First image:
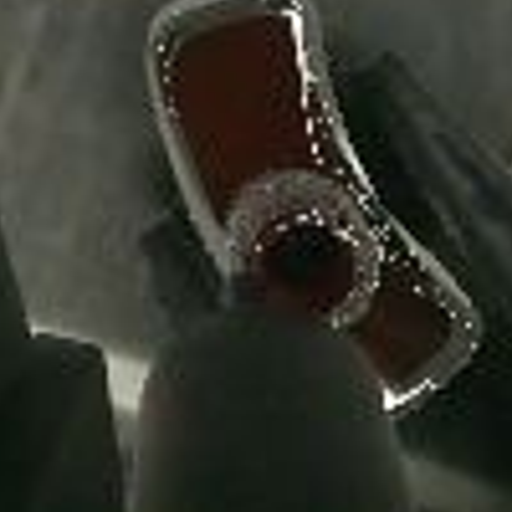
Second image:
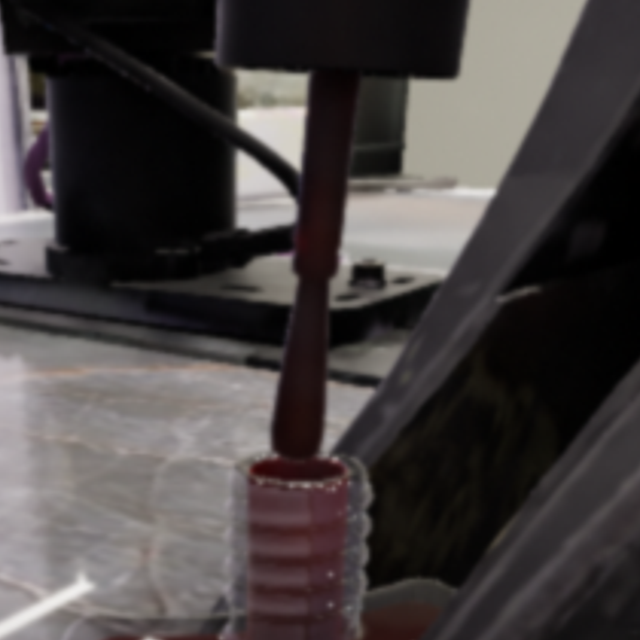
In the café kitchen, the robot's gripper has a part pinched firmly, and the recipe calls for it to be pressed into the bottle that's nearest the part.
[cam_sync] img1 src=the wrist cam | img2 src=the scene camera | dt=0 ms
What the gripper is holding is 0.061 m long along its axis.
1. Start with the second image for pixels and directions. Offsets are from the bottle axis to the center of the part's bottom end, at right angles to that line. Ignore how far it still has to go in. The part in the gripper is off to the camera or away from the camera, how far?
To the camera, 5 mm.

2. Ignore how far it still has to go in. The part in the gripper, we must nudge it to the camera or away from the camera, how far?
Away from the camera, 5 mm.

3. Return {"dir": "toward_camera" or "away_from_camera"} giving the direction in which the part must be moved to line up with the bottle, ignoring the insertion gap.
{"dir": "away_from_camera"}

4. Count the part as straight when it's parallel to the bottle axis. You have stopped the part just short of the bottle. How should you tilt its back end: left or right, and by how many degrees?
Left, 3°

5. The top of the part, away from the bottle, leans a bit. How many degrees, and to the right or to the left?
3° to the right

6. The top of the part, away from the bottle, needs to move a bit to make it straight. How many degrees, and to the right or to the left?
3° to the left
